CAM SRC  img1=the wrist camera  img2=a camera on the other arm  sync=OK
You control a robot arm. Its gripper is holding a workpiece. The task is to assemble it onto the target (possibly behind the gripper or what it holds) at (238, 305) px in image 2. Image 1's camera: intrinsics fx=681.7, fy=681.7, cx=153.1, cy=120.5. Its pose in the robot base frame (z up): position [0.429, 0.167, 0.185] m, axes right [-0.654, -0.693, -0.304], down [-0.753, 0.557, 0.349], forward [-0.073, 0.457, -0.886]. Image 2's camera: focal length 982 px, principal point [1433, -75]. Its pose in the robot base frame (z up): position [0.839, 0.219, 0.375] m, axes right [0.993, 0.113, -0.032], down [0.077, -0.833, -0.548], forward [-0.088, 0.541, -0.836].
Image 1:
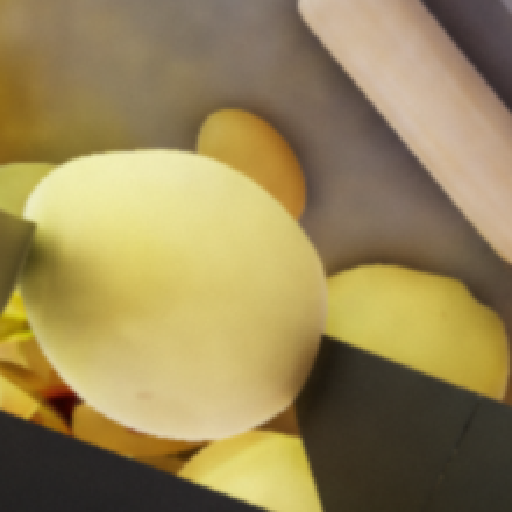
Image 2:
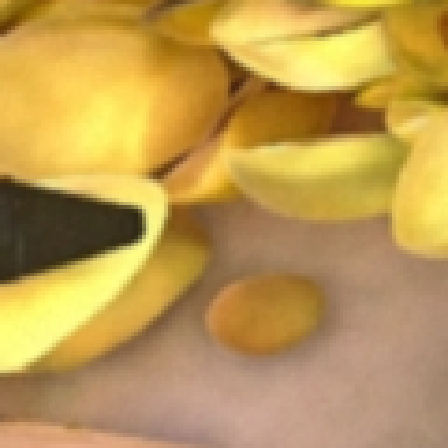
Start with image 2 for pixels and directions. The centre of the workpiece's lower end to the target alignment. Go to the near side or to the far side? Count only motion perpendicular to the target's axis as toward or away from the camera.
far side

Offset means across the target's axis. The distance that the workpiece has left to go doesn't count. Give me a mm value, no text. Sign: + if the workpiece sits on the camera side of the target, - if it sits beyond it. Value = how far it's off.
7.1

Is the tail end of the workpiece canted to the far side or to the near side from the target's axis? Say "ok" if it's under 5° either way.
far side

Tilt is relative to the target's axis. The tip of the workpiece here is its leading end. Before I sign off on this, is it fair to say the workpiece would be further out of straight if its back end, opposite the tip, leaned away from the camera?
Yes

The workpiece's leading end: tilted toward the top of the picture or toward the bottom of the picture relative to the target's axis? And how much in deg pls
1° down

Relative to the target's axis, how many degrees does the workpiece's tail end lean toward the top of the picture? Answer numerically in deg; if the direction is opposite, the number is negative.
1

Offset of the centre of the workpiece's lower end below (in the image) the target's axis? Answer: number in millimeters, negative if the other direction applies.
0.5
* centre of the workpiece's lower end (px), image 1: [172, 279]
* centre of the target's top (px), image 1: [241, 189]
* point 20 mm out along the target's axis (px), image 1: [227, 224]
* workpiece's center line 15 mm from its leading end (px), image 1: [162, 336]
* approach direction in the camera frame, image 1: [0.30, -0.35, 0.89]
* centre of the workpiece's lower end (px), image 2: [71, 271]
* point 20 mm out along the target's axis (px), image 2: [177, 292]
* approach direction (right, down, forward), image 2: [0.03, 0.55, 0.84]
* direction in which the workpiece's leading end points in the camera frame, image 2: [0.27, 0.57, 0.77]
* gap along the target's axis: 55.7 mm
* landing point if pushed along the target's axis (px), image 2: [253, 309]
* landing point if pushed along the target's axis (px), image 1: [227, 169]
